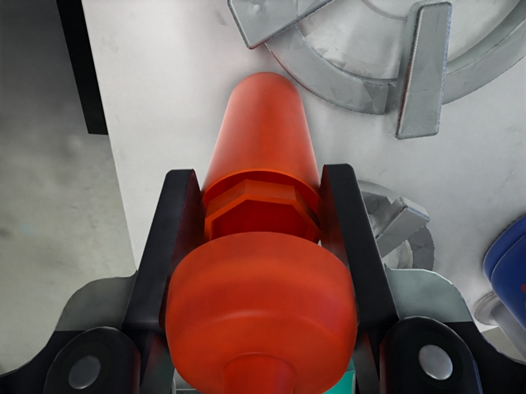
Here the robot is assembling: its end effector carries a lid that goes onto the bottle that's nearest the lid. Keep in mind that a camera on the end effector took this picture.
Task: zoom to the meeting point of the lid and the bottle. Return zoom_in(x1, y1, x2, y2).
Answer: zoom_in(60, 70, 380, 390)
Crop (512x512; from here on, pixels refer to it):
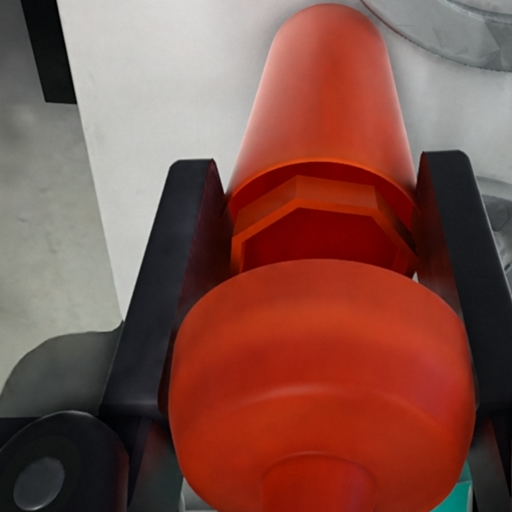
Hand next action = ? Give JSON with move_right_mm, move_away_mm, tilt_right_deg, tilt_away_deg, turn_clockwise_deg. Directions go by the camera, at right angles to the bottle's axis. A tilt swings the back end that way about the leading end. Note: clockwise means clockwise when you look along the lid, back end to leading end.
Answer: {"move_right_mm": 0.0, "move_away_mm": 0.9, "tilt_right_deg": 1, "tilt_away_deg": 1, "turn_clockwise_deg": 0}
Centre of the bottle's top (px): (321, 277)
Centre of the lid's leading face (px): (323, 369)
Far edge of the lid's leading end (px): (324, 453)
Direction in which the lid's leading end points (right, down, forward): [0.01, -0.53, 0.85]
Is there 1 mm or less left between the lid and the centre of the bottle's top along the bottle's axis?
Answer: No
